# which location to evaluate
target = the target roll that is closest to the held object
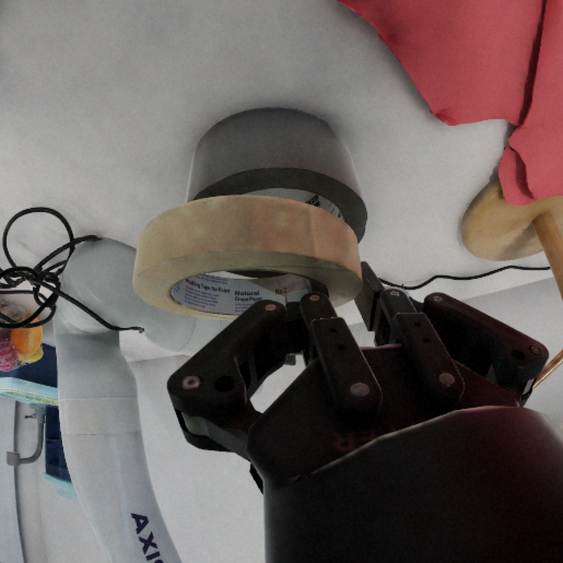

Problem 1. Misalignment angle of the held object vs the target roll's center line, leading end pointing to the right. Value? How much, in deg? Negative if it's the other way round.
1.2
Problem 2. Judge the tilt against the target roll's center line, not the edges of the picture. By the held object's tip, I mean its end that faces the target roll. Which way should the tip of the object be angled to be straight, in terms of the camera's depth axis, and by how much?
Away from the camera, 8.4°
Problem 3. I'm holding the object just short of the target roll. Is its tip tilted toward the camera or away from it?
Toward the camera.
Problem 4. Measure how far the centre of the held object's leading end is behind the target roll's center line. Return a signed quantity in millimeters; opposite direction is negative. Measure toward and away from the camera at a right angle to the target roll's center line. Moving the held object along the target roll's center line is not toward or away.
1.5
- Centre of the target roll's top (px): (275, 236)
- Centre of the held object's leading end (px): (247, 254)
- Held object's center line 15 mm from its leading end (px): (247, 280)
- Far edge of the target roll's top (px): (274, 279)
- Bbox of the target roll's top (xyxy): [181, 168, 368, 279]
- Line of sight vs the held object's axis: 66.5°
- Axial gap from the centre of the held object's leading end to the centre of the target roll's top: 10.0 mm
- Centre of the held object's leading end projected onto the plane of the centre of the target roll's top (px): (247, 238)
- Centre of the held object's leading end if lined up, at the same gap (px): (276, 251)
